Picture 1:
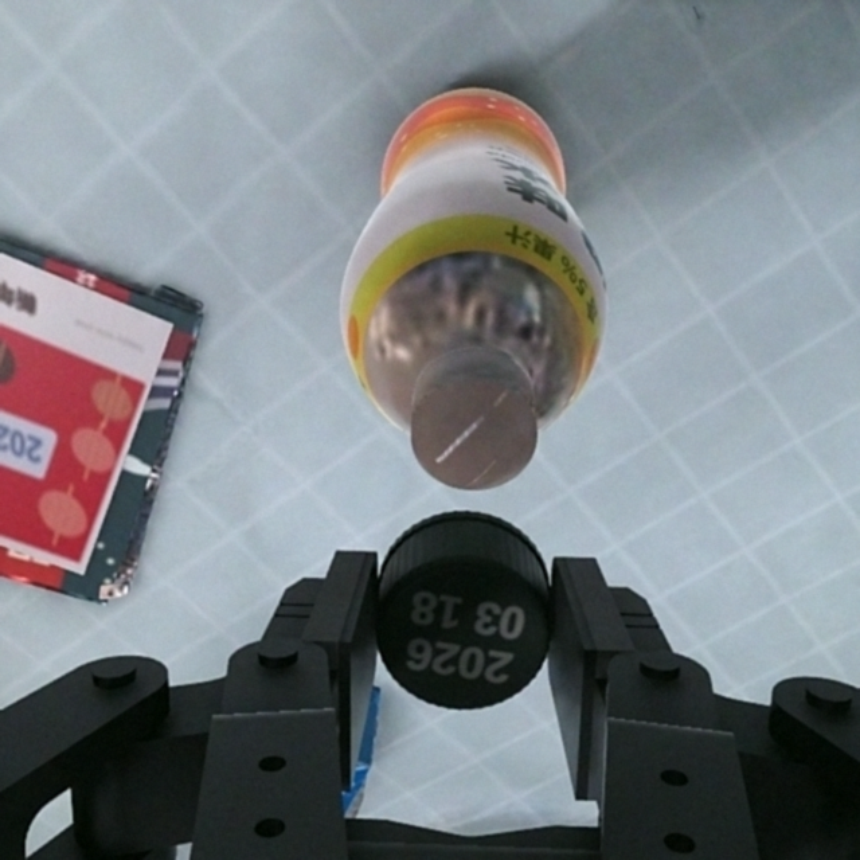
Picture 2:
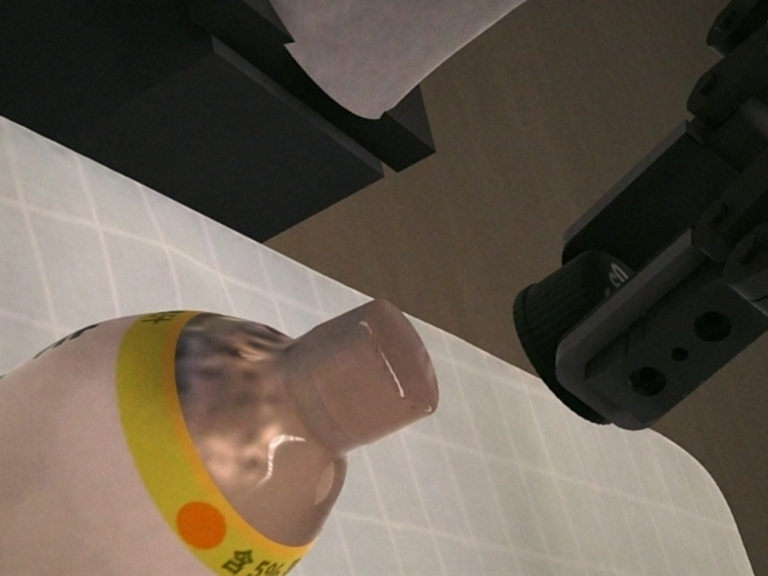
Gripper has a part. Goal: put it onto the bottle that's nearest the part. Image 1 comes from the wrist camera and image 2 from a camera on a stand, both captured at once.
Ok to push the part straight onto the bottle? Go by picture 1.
No. Tilt the part's tail end 11 deg to the far side, pivoting on its leading end. Shift the part 2.2 mm right and 14.9 mm to the near side. Then guide it straight on.
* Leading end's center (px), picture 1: (463, 588)
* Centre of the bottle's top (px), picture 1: (473, 437)
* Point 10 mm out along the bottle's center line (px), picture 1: (474, 464)
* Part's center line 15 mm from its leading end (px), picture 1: (463, 633)
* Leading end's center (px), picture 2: (566, 357)
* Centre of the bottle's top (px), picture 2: (403, 356)
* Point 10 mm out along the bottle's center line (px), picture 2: (446, 335)
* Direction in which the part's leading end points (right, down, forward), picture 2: [-0.70, 0.55, 0.46]
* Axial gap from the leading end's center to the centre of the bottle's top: 27.8 mm
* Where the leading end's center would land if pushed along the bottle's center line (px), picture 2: (445, 415)
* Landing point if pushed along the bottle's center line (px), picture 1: (463, 500)
